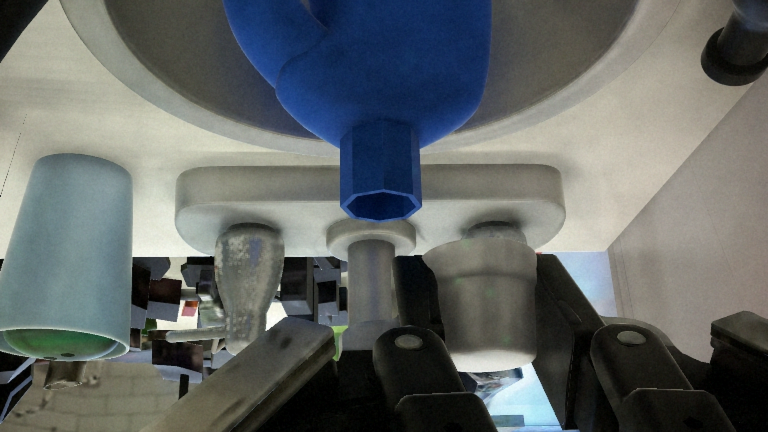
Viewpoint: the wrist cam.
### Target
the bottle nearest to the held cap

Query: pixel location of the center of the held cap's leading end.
x=477, y=258
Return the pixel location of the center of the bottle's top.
x=381, y=207
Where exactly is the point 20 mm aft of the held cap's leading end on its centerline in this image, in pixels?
x=484, y=348
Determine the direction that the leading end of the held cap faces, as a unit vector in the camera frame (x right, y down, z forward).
[-0.02, -0.91, 0.41]
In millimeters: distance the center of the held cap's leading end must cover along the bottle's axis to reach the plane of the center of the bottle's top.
19.4 mm
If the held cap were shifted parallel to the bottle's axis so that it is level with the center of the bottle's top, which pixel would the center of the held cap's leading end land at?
x=471, y=179
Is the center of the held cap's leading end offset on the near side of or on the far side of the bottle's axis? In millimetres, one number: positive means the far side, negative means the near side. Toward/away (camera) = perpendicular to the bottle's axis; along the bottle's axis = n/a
-12.5
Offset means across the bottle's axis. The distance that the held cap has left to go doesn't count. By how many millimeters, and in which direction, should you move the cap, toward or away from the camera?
12.5 mm away from the camera
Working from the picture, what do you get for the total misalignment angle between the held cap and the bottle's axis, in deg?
1°
